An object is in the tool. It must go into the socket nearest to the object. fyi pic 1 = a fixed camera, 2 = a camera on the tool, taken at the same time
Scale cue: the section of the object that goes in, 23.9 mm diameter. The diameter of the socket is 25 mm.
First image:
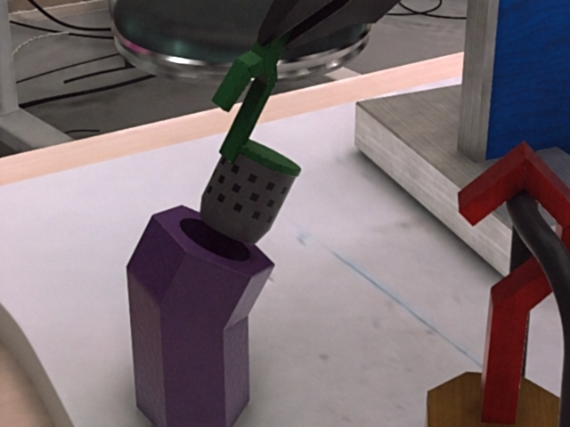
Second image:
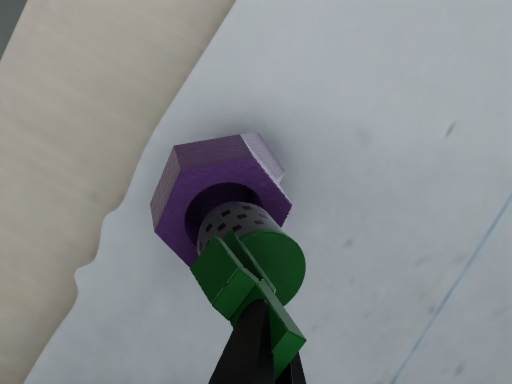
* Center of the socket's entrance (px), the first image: (215, 239)
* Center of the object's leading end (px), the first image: (227, 229)
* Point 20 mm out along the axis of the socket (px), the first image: (243, 185)
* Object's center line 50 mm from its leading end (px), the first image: (297, 87)
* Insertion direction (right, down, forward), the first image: [-0.45, 0.84, 0.29]
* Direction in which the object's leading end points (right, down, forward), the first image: [-0.44, 0.88, 0.17]
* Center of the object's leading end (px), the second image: (231, 232)
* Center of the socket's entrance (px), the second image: (225, 219)
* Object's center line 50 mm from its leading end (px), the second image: (295, 324)
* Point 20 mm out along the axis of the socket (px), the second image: (238, 253)
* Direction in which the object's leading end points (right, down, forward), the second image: [-0.33, -0.36, 0.88]
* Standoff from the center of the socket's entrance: 4.8 mm
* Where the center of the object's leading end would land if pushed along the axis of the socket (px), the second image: (228, 224)
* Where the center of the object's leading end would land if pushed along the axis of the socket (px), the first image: (221, 242)

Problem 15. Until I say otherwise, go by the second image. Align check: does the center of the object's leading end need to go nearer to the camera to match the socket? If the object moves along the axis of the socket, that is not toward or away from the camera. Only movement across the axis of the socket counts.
Yes

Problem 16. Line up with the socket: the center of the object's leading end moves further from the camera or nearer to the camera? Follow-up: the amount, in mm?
Nearer, 2.0 mm

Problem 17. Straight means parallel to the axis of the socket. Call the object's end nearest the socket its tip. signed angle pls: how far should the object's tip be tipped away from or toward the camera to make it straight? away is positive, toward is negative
-2°

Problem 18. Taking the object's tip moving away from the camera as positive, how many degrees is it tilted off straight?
2°

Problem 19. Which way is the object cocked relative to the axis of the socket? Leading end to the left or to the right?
Left

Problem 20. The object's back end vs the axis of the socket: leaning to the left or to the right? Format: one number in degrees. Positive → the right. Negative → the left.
7

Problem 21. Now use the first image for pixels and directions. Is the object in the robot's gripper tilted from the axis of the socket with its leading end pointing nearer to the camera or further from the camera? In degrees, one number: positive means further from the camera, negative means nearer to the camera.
-7

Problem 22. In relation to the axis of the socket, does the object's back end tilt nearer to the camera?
No

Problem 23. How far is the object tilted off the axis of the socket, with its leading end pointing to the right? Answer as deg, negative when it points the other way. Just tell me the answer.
1

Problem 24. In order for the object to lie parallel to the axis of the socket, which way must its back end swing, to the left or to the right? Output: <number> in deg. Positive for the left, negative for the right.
-1
